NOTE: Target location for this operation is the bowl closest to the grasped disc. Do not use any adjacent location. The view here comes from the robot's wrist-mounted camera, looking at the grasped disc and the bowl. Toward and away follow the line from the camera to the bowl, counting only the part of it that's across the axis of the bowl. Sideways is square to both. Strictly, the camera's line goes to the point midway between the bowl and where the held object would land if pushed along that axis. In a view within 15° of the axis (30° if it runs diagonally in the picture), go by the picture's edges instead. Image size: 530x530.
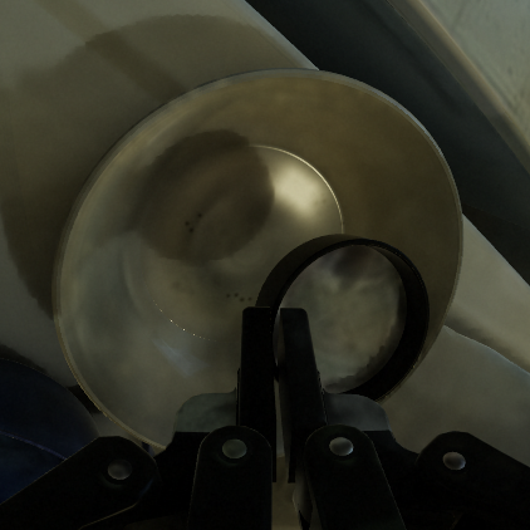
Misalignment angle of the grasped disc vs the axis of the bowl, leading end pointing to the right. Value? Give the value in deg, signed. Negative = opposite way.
-8

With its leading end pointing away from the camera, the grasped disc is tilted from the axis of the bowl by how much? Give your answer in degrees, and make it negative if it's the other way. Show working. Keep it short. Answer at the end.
Leading end at [334, 317]
10 mm back along its center line: [350, 327]
If it were straight, that would be at [350, 335]
The difference has a component of 4.7 px nearer to the camera
At about 2.65 px/mm, that's 4.7 / 2.65 = 1.8 mm
Its tail end leans asin(1.8 / 10) = 10° that way, so its leading end points further from the camera
Answer: 10
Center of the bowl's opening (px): [288, 304]
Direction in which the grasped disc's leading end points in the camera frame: [-0.44, -0.01, 0.90]
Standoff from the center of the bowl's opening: 14.0 mm
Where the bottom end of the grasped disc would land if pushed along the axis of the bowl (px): [314, 296]
